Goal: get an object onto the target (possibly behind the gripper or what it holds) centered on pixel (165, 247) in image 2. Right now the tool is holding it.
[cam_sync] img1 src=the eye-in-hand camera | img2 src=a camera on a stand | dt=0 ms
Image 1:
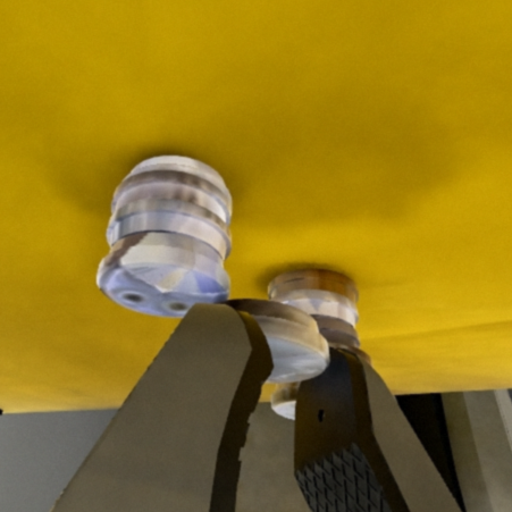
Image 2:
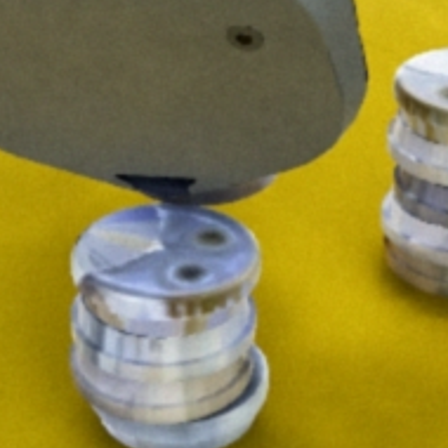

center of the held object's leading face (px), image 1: [254, 325]
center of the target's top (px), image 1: [161, 293]
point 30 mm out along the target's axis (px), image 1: [134, 488]
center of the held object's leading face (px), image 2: [202, 165]
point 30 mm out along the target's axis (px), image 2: [160, 48]
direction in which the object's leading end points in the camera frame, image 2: [0.04, 0.90, 0.43]
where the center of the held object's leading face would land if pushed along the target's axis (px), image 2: [202, 181]
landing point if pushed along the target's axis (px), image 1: [254, 311]
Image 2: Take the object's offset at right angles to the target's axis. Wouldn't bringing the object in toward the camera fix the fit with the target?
Yes
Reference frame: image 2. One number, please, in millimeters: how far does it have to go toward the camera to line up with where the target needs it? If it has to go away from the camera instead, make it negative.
+18 mm
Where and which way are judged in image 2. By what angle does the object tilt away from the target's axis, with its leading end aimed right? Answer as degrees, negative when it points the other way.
1
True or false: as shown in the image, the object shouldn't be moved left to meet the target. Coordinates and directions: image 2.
False
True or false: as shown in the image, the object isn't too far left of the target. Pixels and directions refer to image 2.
True
